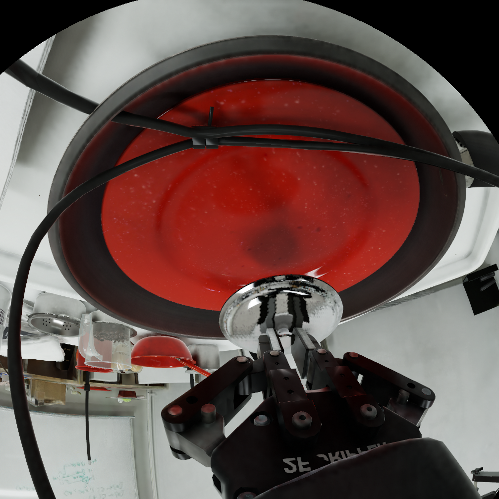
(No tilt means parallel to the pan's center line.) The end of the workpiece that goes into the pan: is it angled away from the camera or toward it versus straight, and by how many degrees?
Away from the camera, 19°
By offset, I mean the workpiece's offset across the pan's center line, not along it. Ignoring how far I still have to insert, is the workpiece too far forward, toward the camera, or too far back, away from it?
It's too far back.
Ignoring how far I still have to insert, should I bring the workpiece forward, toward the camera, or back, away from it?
I should bring it forward.
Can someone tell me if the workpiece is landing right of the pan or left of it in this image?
It's landing right of it.
